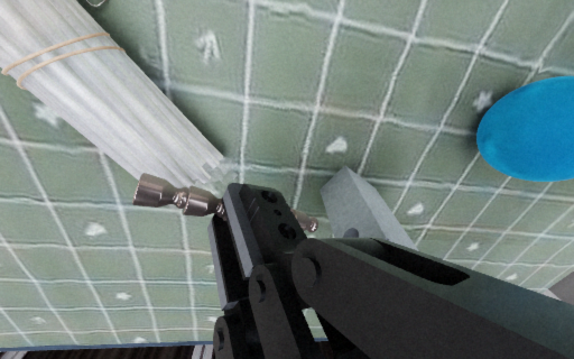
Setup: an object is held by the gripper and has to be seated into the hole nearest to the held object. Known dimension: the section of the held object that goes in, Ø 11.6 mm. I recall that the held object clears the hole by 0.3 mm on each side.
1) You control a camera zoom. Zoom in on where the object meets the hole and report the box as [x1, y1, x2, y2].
[260, 200, 380, 320]
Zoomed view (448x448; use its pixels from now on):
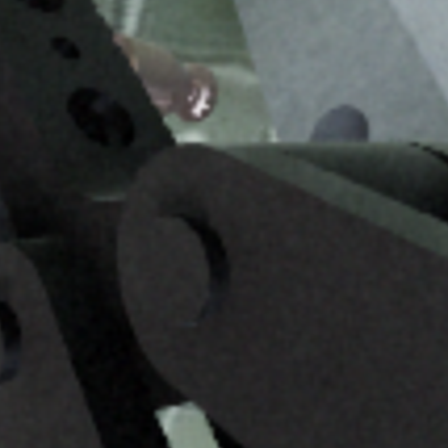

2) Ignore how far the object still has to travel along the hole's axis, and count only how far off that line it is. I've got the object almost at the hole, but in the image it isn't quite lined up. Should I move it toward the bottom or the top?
top

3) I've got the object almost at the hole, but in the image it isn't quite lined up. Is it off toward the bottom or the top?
bottom

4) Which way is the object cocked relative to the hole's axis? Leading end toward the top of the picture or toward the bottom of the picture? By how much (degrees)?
13° up

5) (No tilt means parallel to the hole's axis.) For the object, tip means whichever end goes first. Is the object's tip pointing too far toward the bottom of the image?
No

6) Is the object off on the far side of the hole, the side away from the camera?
No

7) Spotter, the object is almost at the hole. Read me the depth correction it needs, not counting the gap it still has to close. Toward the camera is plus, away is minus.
-2 mm

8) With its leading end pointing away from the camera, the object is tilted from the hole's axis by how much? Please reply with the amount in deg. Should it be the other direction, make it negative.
6

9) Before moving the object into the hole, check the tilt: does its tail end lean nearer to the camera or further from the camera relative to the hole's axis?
Nearer

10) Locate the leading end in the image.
[200, 93]

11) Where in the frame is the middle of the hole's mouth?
[337, 141]

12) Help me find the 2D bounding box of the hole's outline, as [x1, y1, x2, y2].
[308, 105, 369, 179]

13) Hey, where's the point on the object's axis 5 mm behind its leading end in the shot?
[173, 88]

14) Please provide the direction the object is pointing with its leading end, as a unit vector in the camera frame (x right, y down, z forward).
[0.83, 0.26, 0.49]

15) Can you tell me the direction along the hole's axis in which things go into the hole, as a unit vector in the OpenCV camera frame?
[0.79, 0.49, 0.38]

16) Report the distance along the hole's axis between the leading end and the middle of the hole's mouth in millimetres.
29 mm

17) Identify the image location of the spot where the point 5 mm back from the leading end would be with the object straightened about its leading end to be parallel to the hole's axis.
[174, 79]

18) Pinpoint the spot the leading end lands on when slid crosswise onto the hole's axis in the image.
[205, 66]

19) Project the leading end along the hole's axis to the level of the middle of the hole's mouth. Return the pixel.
[335, 168]
